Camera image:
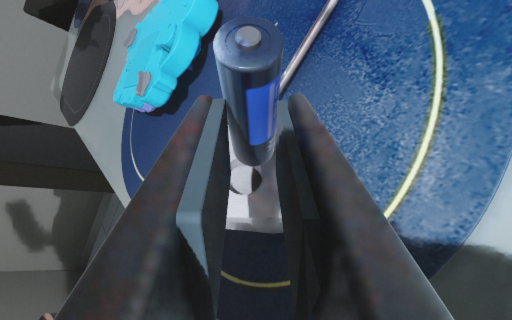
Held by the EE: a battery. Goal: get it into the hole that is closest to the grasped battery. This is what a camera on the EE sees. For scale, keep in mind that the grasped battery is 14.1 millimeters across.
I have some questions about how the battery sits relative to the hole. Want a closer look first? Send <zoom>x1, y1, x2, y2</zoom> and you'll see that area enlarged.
<zoom>130, 20, 350, 240</zoom>
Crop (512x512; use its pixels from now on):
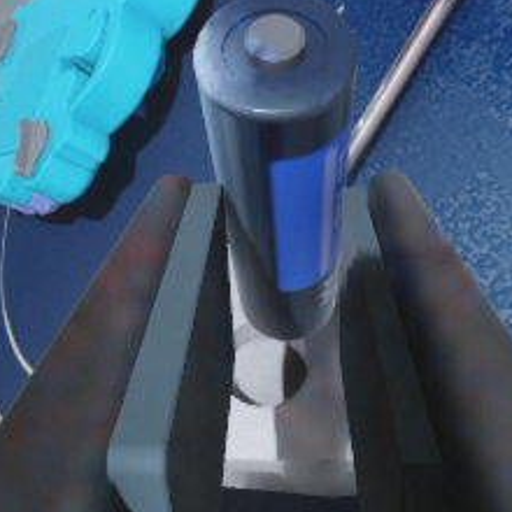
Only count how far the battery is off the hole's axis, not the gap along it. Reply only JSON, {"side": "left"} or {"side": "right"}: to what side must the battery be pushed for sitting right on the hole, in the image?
{"side": "left"}
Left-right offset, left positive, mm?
-5.4 mm
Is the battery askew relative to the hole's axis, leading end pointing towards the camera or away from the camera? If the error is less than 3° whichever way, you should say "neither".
towards
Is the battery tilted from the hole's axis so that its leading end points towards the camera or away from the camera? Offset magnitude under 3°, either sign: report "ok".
towards
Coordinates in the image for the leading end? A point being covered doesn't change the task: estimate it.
(287, 298)
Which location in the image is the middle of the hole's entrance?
(263, 362)
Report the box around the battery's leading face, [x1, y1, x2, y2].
[240, 256, 335, 342]
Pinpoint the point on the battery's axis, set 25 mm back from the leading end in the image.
(282, 204)
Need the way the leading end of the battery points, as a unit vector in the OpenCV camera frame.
[0.02, 0.40, 0.92]
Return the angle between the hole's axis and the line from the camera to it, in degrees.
16.8
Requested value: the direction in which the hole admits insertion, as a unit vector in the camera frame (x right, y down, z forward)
[0.02, 0.33, 0.94]
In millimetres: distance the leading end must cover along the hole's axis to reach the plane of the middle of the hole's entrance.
33.0 mm
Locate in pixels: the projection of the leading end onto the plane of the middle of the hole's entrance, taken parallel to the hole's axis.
(291, 362)
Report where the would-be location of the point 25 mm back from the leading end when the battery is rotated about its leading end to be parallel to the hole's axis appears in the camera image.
(282, 218)
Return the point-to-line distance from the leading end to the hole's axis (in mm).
5.4
